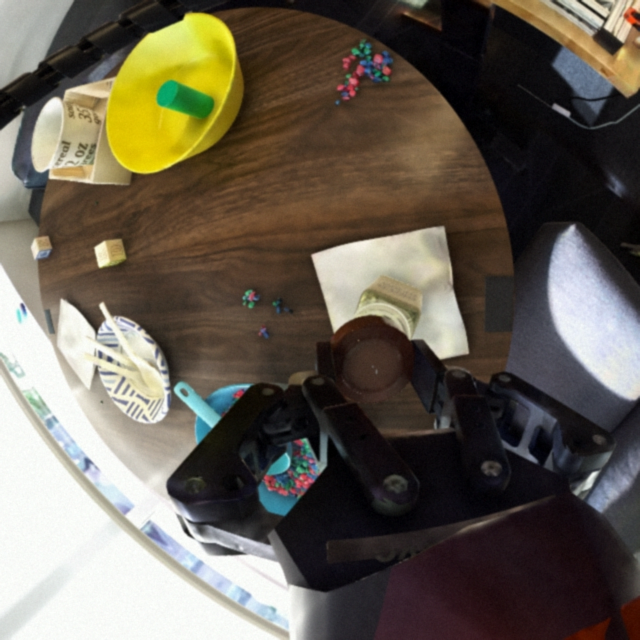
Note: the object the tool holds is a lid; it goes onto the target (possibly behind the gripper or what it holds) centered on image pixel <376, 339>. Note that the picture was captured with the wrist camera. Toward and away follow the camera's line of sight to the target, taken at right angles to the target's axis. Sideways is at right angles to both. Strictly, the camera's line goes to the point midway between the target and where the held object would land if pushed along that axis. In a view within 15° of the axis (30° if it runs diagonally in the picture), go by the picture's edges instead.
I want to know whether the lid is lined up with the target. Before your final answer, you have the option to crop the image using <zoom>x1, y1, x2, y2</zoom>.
<zoom>290, 310, 450, 470</zoom>
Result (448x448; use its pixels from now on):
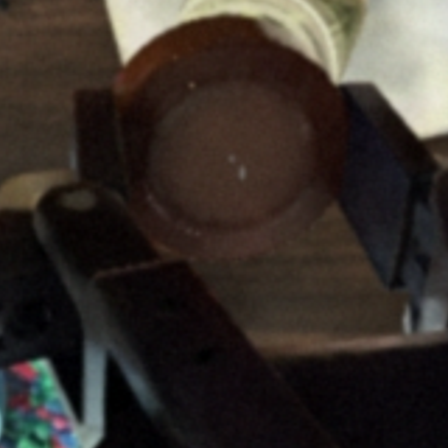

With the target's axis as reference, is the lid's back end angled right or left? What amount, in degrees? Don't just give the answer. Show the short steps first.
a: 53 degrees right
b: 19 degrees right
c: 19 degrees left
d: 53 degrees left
Leading end at (221, 128)
10 mm back along its center line: (229, 152)
If it were straight, that would be at (211, 148)
The difference has a component of 18.5 px right
At about 5.65 px/mm, that's 18.5 / 5.65 = 3.3 mm
Its back end leans asin(3.3 / 10) = 19° that way, so its leading end points left
Answer: b
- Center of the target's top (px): (242, 83)
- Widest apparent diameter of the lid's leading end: 238 px
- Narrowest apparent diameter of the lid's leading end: 213 px
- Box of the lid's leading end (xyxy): [102, 14, 337, 230]
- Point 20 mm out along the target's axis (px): (225, 116)
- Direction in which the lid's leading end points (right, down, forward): [-0.02, -0.33, 0.94]
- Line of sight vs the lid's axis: 27 degrees
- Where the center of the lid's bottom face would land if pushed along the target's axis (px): (242, 84)
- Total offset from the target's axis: 0.2 mm
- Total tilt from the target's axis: 19 degrees
